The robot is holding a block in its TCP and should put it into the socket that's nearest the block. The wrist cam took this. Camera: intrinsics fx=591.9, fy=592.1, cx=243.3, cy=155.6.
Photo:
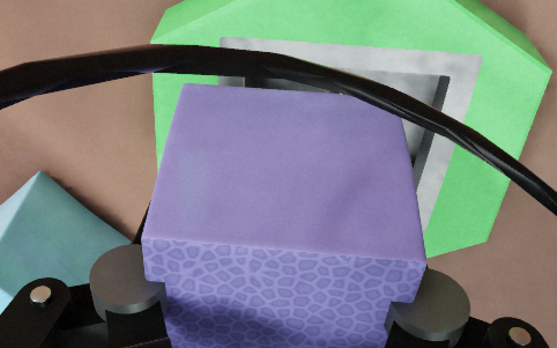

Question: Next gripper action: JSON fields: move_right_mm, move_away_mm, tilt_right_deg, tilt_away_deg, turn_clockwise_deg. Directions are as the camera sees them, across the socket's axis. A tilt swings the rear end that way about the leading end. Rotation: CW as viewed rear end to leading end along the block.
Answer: {"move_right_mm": 17.2, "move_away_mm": 5.1, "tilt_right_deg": 0, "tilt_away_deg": -4, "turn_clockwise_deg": 0}
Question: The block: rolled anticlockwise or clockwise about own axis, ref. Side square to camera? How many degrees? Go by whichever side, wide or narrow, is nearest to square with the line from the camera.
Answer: Clockwise, 2°
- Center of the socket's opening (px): (333, 151)
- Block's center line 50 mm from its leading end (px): (274, 298)
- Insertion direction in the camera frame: [0.08, -0.58, 0.81]
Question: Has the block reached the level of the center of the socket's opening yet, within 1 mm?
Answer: No
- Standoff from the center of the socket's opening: 1.7 cm
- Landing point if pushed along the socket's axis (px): (282, 139)
